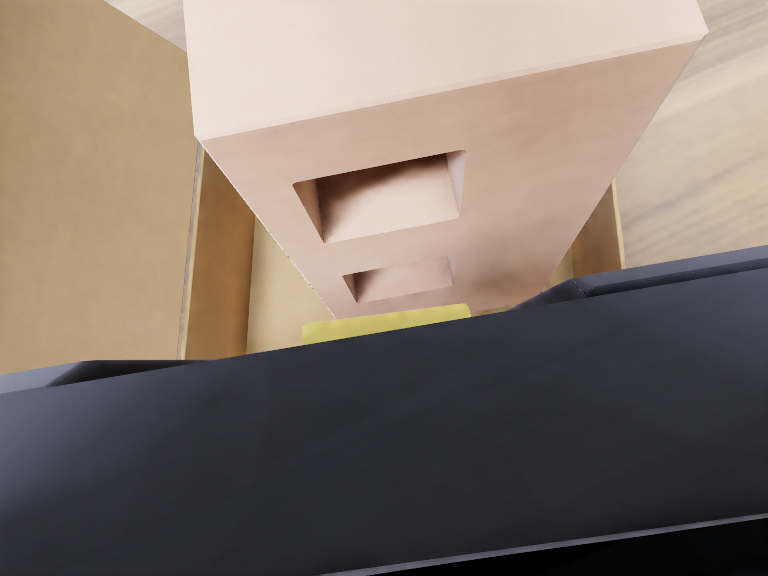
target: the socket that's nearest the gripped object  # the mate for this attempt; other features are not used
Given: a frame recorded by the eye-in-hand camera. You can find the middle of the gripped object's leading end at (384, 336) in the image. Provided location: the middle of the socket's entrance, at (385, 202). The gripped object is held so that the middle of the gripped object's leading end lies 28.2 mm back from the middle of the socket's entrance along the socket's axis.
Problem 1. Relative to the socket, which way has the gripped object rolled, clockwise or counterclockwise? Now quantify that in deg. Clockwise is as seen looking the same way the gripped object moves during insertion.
Clockwise, 7°
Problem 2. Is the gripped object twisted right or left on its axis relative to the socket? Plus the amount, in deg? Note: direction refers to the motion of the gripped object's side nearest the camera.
Right, 7°
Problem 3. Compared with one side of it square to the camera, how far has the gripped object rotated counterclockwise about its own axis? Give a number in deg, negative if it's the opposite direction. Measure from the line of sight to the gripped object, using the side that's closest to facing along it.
-3
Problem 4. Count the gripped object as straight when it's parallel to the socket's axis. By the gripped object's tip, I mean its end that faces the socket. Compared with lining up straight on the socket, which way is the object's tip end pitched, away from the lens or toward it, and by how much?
Away from the lens, 5°
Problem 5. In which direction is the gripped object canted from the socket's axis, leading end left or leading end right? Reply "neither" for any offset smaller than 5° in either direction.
neither
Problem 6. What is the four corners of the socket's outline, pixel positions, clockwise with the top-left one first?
(290, 183), (466, 148), (459, 218), (324, 244)
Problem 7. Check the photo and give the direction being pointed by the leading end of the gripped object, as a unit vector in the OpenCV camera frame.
[-0.14, -0.92, 0.37]
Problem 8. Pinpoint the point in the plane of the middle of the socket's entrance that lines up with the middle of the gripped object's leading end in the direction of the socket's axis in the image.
(361, 206)
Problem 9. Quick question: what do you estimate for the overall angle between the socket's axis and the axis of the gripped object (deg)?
5°
